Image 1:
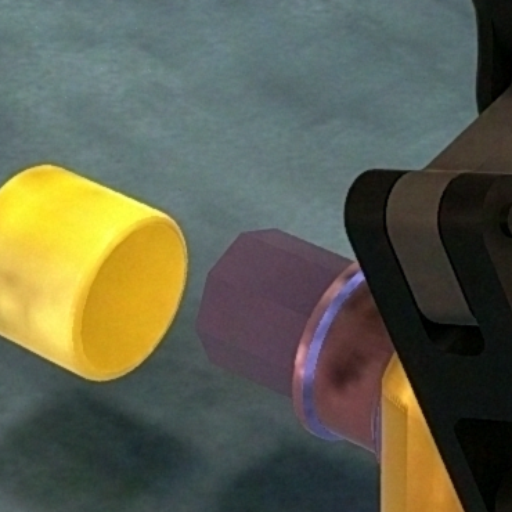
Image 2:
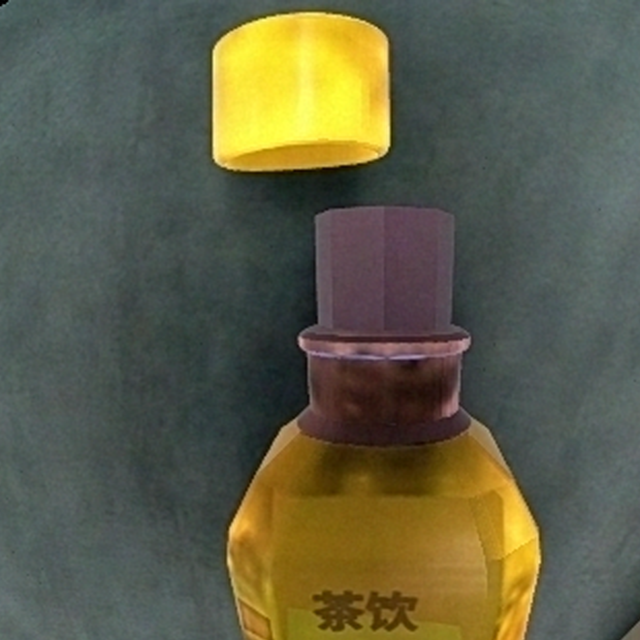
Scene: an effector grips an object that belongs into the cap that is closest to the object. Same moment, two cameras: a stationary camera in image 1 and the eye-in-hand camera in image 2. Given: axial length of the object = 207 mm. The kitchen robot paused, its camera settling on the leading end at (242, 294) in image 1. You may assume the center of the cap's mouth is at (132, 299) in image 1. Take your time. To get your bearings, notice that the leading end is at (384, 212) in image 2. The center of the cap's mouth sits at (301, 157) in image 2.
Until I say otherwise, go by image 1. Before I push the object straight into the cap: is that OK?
Not yet. Move the object 0.0082 m down in the image and 0.0116 m closer to the camera. Then push it straight in.
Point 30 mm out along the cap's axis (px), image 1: (276, 367)
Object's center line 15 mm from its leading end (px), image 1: (313, 327)
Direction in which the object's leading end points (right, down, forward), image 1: [-0.80, -0.35, 0.49]
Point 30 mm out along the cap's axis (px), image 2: (306, 310)
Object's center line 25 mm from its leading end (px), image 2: (384, 339)
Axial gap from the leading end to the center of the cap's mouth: 0.0113 m
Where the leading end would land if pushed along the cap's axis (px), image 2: (385, 155)
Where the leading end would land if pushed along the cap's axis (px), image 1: (189, 270)
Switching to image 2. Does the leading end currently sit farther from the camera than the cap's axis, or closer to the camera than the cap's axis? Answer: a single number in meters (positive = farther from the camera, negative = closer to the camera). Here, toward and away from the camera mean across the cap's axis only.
0.0006
